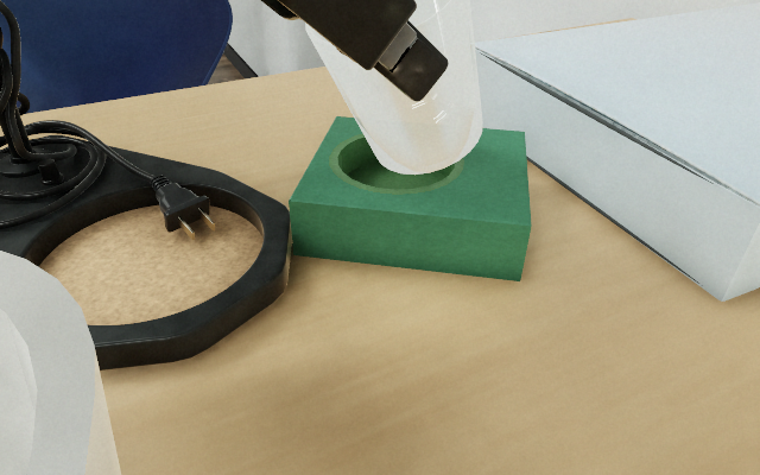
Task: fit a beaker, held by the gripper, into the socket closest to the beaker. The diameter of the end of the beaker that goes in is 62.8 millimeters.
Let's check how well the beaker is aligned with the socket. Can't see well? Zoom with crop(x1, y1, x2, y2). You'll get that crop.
crop(290, 0, 570, 280)
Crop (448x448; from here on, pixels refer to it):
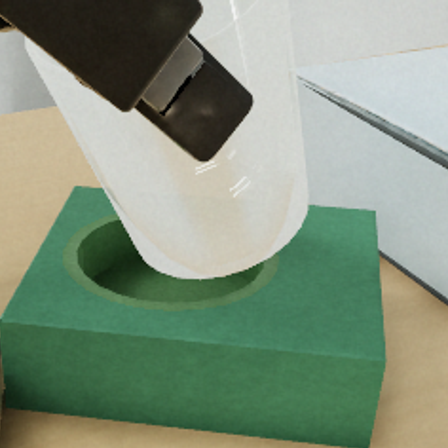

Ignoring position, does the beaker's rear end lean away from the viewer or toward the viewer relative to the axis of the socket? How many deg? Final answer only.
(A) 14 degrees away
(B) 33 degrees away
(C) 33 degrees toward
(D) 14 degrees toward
D

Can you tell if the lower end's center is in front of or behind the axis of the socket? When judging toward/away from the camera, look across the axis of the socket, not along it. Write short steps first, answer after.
Lower end at (219, 215), socket at (170, 254)
Gap along the axis ≈ 17.7 mm
Pushed straight in, it lands at (216, 262)
Its miss has a component of 6.2 px toward the viewer
Scale that way ≈ 1.37 px/mm
Offset = 6.2 / 1.37 = 4.5 mm
So: in front

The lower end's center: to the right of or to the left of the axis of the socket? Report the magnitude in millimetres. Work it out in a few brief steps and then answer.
Lower end at (219, 215), socket at (170, 254)
Gap along the axis ≈ 17.7 mm
Pushed straight in, it lands at (216, 262)
Its miss has a component of 46.7 px to the right
Scale that way ≈ 2.86 px/mm
Offset = 46.7 / 2.86 = 16.3 mm
So: right, 16.3 mm

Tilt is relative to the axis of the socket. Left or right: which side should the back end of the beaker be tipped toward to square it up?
Right

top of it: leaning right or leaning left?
left
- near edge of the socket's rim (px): (166, 302)
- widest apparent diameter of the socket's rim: 188 px
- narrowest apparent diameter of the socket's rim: 90 px
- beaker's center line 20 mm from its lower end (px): (204, 168)
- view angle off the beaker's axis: 52 degrees
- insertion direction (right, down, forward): [-0.01, 0.81, 0.59]
